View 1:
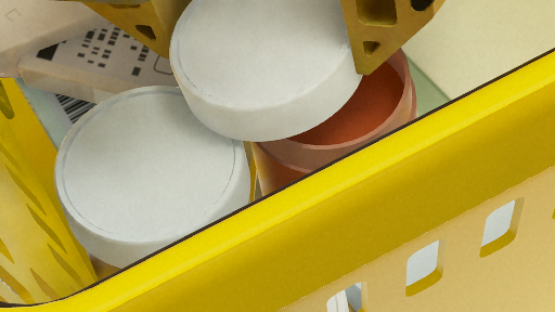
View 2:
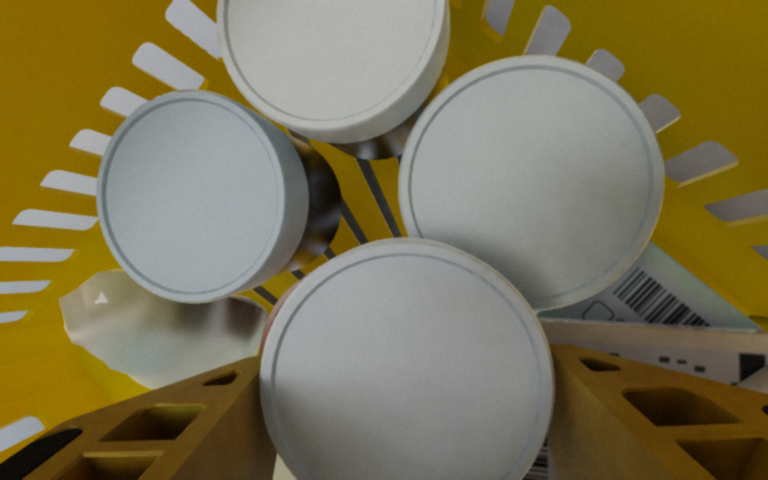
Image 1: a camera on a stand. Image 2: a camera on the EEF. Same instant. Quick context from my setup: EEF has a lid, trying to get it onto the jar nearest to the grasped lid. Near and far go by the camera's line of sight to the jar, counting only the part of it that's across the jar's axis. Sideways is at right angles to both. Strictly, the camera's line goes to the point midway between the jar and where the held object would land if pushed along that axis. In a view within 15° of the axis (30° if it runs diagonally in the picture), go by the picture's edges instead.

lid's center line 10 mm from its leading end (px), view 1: [265, 43]
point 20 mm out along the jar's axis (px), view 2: [326, 398]
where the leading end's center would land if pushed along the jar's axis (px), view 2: [409, 351]
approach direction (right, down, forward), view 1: [0.12, 0.56, 0.82]
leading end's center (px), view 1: [274, 65]
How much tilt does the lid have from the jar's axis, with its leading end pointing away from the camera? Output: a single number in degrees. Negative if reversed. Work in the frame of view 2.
4.3
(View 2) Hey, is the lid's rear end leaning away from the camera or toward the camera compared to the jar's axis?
toward
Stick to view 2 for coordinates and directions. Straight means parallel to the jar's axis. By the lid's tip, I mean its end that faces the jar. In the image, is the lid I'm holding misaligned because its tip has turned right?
No
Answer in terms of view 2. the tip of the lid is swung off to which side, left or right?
left
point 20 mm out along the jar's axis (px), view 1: [320, 37]
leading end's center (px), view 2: [404, 362]
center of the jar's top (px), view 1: [326, 80]
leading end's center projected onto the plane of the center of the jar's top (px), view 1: [277, 81]
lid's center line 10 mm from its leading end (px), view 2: [404, 379]
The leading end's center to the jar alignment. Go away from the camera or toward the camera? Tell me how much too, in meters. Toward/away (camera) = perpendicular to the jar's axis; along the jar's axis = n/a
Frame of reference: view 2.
0.0102 m away
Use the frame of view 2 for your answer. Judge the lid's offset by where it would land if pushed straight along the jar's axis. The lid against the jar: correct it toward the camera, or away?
away
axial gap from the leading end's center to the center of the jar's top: 0.0078 m
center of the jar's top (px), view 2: [352, 364]
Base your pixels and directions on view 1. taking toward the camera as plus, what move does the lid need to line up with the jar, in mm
+2.6 mm
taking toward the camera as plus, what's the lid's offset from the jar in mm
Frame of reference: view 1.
-2.6 mm
